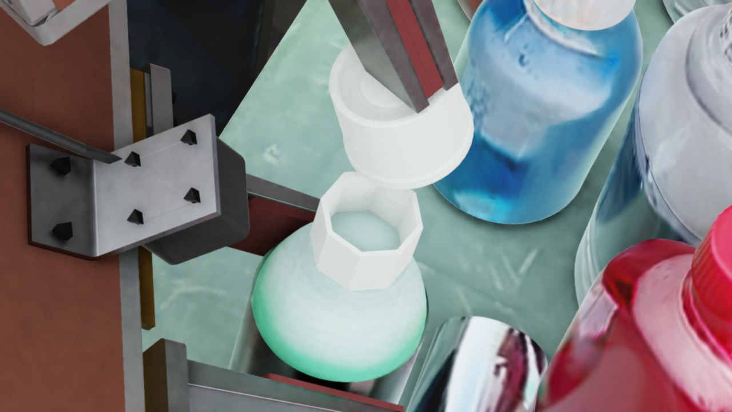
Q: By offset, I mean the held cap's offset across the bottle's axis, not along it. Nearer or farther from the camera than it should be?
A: farther

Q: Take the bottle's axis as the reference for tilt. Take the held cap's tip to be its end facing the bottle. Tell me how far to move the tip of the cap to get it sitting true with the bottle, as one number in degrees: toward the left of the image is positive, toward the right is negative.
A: 21°

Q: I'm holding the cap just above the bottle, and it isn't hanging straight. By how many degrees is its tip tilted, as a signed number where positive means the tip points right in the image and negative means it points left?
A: 21°

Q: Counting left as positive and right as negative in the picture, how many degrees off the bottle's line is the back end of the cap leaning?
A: 21°

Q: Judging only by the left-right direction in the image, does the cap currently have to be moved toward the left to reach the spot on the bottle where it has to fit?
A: Yes
